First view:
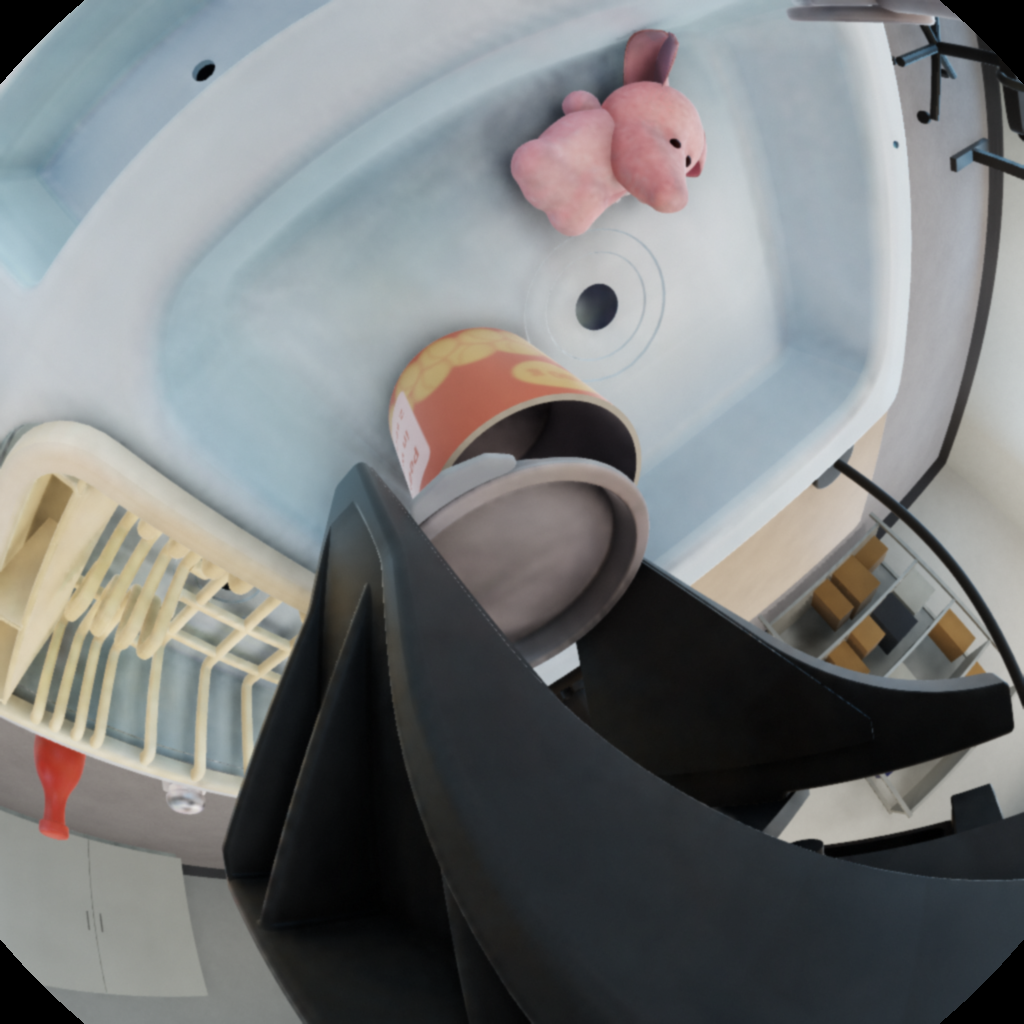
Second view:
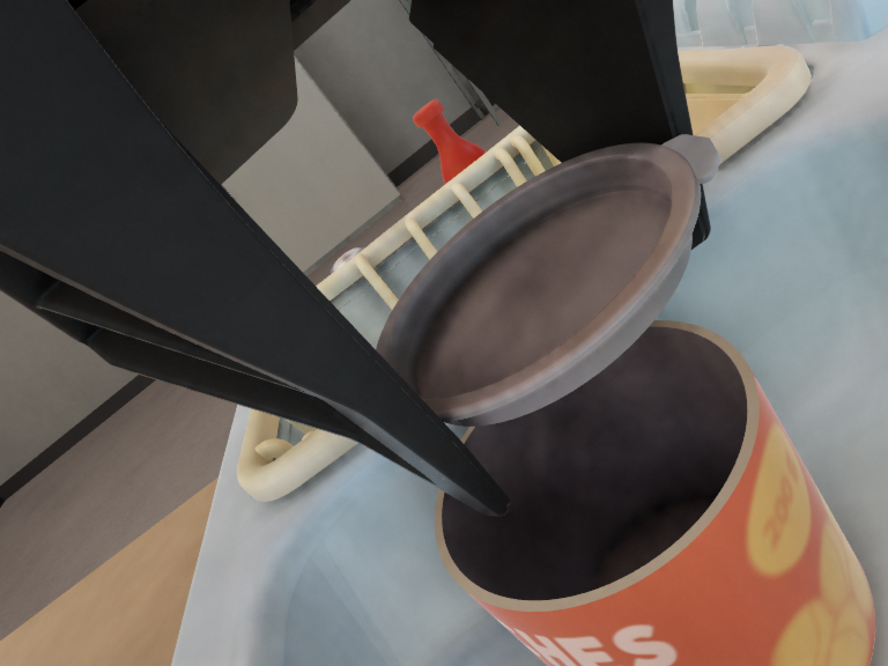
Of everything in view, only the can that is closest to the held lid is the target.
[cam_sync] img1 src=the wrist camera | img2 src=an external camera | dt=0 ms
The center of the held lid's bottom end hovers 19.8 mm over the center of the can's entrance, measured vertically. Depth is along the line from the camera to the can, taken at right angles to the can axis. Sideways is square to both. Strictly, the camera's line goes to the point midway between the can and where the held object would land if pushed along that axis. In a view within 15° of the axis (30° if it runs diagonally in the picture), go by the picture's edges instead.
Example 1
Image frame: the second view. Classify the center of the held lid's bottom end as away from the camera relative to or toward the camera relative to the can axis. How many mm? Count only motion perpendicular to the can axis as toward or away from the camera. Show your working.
The second view: leading end at (539, 299), can at (577, 445)
The first view: leading end at (502, 572), can at (541, 502)
Let g be the gap along the axis, d the offset away from the second view's camera, and s the offset to the right in the second view
s ≈ 10.4 mm
In the second view it looks 24.7 mm out along the axis: 0.79 g + 0.61 d - 0.03 s = 24.7
In the first view it looks -15.6 mm across the axis (right is positive): -1.0 d - 0.03 s = -15.6
Solving: g = 19.9 mm, d = 15.3 mm
Answer: away, 15.3 mm
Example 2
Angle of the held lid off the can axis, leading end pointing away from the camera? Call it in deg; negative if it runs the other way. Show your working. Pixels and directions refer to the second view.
If it were straight, the held lid would be seen about 64° from end-on
It's seen about 61° from end-on
Its back end leans 64 - 61 = 3° toward the camera, so its leading end points away from the camera
Answer: +3
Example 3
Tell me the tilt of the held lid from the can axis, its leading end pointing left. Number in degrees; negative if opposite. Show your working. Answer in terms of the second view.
Leading end at (539, 299)
10 mm back along its center line: (508, 260)
If it were straight, that would be at (509, 258)
The difference has a component of 1.9 px left
At about 5.7 px/mm, that's 1.9 / 5.7 = 0.3 mm
Its back end leans asin(0.3 / 10) = 2° that way, so its leading end points right
Answer: -2
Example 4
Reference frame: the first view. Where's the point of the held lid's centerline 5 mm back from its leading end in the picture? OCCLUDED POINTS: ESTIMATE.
(512, 588)
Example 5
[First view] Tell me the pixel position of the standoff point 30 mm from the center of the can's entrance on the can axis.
(598, 585)
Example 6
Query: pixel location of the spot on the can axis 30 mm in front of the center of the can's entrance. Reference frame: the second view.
(480, 324)
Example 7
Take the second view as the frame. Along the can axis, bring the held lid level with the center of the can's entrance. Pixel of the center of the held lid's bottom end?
(593, 373)
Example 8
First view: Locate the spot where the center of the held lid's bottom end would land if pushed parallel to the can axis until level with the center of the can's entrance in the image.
(473, 516)
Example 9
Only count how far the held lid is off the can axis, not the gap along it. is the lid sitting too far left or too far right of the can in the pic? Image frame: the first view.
too far left
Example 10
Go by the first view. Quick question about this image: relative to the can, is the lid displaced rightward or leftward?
It's displaced leftward.
